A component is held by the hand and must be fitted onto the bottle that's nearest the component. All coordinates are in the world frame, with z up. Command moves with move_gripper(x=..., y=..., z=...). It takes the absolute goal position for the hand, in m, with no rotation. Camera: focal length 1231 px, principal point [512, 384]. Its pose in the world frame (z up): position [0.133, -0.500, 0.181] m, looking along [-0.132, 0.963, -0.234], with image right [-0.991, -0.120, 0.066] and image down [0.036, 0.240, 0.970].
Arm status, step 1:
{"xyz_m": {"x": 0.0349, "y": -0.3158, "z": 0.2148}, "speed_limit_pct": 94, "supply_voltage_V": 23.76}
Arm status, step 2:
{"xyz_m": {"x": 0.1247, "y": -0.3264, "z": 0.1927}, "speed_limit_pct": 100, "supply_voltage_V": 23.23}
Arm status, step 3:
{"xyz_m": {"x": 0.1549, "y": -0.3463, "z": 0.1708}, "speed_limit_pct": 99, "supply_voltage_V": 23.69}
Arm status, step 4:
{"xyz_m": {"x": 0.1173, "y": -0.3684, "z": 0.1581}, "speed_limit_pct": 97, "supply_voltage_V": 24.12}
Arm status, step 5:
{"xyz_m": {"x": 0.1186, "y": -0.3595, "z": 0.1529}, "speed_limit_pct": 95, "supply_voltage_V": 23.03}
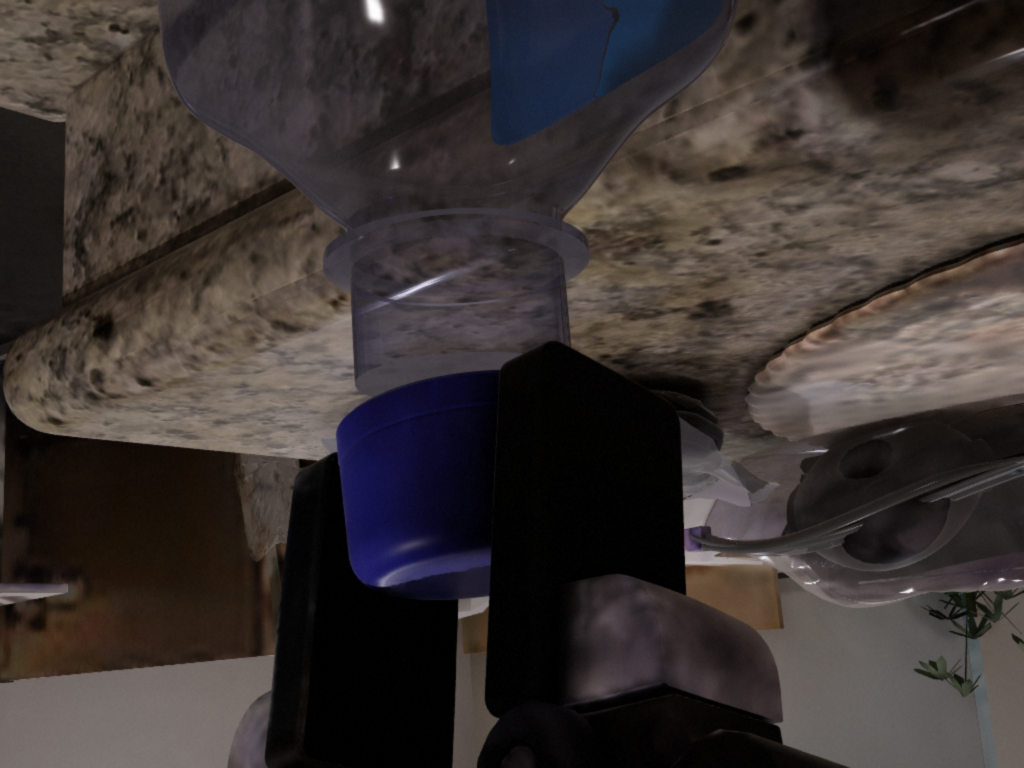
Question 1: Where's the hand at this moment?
{"x": 0.1186, "y": -0.3595, "z": 0.1529}

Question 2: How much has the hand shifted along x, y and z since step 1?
{"x": 0.0837, "y": -0.0437, "z": -0.0619}

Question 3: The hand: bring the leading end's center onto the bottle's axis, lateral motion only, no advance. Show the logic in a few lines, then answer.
Now at {"x": 0.1186, "y": -0.3595, "z": 0.1529}
Move by {"x": 0.0002, "y": 0.0005, "z": 0.0000}
x: 0.1186 + 0.0002 = 0.1188
y: -0.3595 + 0.0005 = -0.3590
z: 0.1529 + 0.0000 = 0.1529
=> move_gripper(x=0.1188, y=-0.3590, z=0.1529)
